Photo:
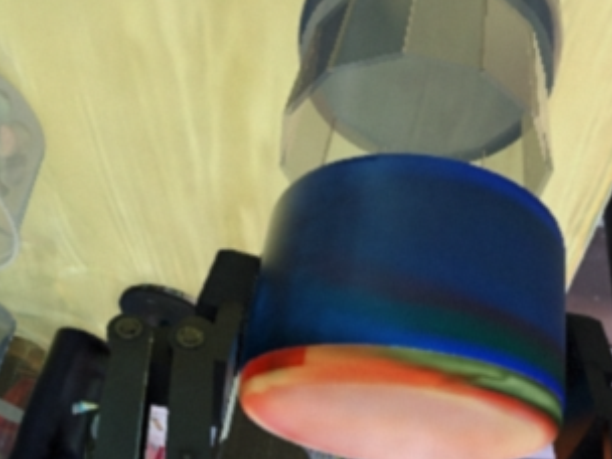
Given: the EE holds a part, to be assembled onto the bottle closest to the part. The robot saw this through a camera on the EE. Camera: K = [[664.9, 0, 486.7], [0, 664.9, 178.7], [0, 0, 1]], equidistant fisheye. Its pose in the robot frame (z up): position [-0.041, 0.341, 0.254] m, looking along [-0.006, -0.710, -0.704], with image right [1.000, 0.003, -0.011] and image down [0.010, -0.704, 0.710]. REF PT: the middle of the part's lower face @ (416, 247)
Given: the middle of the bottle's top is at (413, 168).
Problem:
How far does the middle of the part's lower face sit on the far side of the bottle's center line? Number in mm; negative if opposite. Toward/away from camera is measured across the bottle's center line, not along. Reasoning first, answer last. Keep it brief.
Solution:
Leading end at (416, 247), bottle at (413, 168)
Gap along the axis ≈ 7.3 mm
Pushed straight on, it lands at (418, 221)
Its miss has a component of 52.0 px farther from the camera
Scale that way ≈ 3.22 px/mm
Offset = 52.0 / 3.22 = 16.1 mm
So: 16.1

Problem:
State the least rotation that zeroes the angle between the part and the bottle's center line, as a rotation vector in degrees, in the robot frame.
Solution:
[-7, 1, 0]

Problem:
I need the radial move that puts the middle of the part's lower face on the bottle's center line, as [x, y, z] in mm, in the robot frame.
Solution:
[0.1, 16.3, 0.0]

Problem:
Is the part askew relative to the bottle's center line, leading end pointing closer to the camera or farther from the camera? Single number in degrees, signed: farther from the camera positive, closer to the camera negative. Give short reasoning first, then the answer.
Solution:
If it were straight, the part would be seen about 51° from end-on
It's seen about 59° from end-on
Its tail end leans 59 - 51 = 8° farther from the camera, so its leading end points closer to the camera
So: -8

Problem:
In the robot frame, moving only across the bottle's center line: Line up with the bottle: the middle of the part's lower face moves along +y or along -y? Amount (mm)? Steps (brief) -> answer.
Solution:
Move right ≈ -2.4 mm, along [0.99, -0.15, 0.00]
Move farther from the camera ≈ -16.2 mm, along [-0.15, -0.99, 0.00]
y: -2.4 × -0.15 + -16.2 × -0.99 = 16.4 mm
So: 16.4 mm +y

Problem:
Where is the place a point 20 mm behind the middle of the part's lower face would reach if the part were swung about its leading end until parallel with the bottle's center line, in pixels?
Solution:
(408, 326)
